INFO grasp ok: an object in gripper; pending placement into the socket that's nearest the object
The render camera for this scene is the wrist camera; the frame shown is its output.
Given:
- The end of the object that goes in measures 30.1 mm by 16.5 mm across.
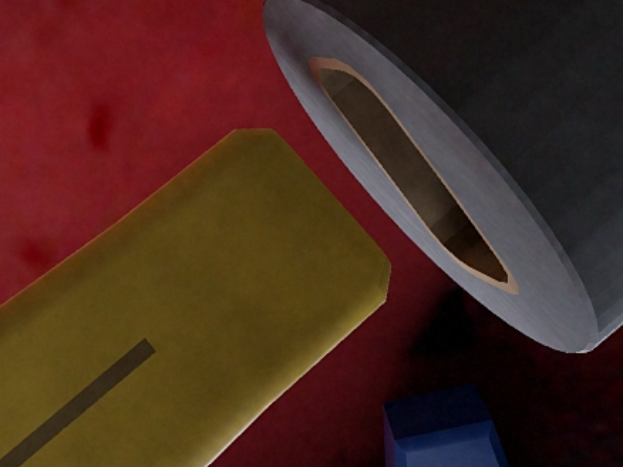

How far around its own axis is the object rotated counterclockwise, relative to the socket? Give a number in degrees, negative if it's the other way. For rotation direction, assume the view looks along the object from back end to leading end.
22
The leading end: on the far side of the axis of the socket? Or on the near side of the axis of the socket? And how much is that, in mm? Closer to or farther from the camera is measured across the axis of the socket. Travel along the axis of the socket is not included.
5 mm to the far side
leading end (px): (327, 198)
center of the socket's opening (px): (410, 174)
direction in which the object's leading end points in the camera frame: [0.77, -0.64, 0.02]
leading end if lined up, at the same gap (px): (355, 220)
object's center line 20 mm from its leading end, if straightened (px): (201, 303)
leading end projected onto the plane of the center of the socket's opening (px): (380, 154)
